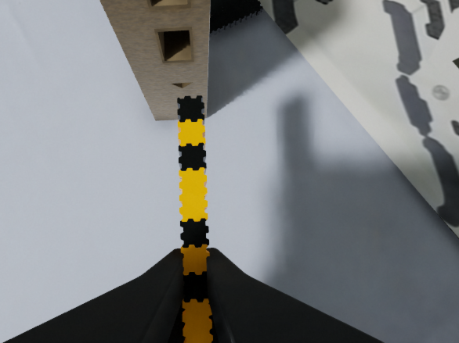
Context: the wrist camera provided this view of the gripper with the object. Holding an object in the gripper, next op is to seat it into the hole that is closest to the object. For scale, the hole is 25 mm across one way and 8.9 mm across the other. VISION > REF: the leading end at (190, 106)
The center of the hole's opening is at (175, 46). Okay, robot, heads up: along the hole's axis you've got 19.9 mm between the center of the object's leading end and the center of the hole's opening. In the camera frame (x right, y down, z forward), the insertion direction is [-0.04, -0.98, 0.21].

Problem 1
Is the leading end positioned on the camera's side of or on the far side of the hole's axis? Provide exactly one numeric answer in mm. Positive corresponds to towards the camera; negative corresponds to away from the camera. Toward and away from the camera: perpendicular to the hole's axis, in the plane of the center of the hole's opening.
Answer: 5
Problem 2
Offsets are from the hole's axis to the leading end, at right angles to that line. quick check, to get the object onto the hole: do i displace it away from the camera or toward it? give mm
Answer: away from the camera, 5 mm
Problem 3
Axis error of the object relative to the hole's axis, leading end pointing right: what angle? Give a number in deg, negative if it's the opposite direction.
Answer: 1
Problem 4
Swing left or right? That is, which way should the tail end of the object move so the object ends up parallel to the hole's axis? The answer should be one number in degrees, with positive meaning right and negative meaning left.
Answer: 1
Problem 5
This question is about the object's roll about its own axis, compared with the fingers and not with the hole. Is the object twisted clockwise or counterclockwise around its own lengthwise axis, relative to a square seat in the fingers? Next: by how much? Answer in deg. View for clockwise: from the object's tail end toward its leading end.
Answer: 1° clockwise
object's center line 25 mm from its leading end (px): (192, 193)
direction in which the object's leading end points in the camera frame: [-0.02, -0.98, 0.22]
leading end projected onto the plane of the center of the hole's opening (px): (187, 40)
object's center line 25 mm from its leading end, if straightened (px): (194, 193)
